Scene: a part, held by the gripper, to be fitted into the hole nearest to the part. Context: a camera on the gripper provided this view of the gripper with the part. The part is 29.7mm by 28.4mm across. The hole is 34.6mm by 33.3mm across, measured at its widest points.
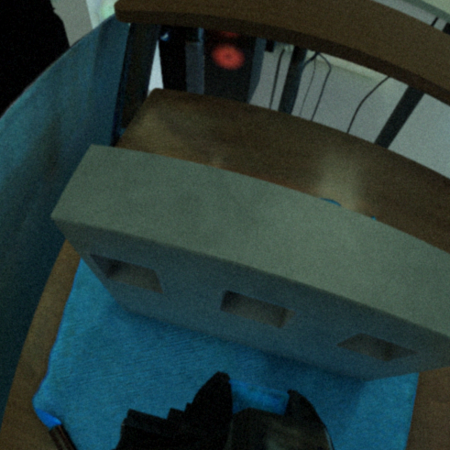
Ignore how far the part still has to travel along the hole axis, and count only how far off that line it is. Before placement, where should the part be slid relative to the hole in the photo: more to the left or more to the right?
It should be slid more to the left.
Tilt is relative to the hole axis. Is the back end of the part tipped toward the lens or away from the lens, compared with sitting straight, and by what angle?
Away from the lens, 6°
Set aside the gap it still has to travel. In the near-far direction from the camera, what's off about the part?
It's too far from the camera.
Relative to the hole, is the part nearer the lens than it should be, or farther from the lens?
Farther
